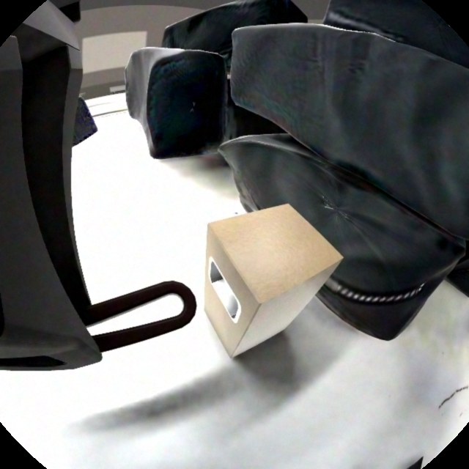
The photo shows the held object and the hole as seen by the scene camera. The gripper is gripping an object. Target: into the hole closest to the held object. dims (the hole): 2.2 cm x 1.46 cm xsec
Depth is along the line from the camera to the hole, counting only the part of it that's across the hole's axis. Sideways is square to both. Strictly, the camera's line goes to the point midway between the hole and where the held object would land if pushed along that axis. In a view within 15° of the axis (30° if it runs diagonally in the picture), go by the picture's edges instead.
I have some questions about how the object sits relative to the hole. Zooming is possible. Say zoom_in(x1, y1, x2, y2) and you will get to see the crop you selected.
zoom_in(60, 160, 310, 410)
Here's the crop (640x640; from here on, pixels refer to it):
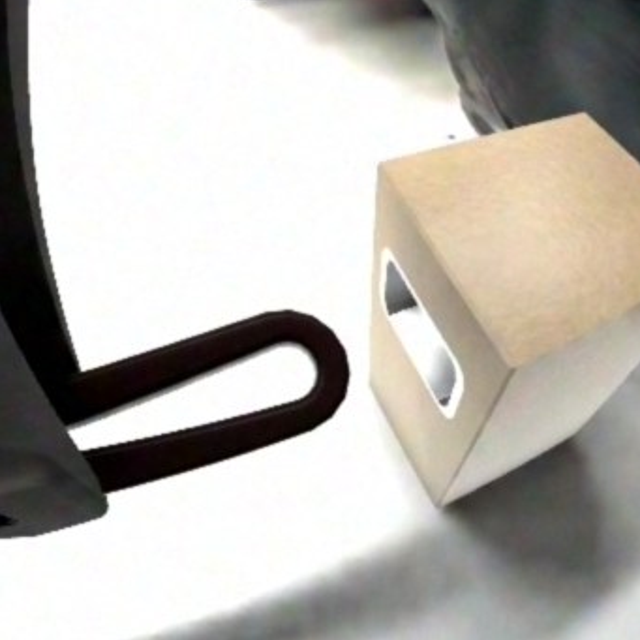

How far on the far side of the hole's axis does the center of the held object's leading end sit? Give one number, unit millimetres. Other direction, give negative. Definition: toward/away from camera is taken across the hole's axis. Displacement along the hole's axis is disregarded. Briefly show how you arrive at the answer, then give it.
Leading end at (343, 352), hole at (416, 334)
Gap along the axis ≈ 12.4 mm
Pushed straight in, it lands at (424, 322)
Its miss has a component of 12.2 px nearer to the camera
Scale that way ≈ 2.09 px/mm
Offset = 12.2 / 2.09 = 5.8 mm
Final answer: -5.8

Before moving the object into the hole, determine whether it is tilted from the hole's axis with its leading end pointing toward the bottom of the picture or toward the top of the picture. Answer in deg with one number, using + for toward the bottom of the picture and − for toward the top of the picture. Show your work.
Leading end at (343, 352)
30 mm back along its center line: (136, 422)
If it were straight, that would be at (134, 420)
The difference has a component of 2.5 px toward the bottom of the picture
At about 7.74 px/mm, that's 2.5 / 7.74 = 0.3 mm
Its rear end leans asin(0.3 / 30) = 1° that way, so its leading end points toward the top of the picture
Final answer: -1

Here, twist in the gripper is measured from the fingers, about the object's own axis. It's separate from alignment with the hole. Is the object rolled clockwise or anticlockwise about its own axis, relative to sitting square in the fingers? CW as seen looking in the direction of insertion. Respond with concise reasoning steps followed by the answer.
Across its leading end, its midline runs from (331, 322) to (356, 382)
Square in the fingers, that would run from (331, 326) to (356, 379)
So it's rolled about 22° clockwise
Final answer: clockwise

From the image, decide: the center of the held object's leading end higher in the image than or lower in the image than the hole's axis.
higher

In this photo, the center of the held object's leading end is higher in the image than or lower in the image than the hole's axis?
higher

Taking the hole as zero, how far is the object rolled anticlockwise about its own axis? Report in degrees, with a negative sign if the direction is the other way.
-24

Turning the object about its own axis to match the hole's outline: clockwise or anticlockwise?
anticlockwise

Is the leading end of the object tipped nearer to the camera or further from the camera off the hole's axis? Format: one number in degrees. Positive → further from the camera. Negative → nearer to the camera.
-1
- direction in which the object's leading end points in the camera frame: [0.87, -0.27, 0.42]
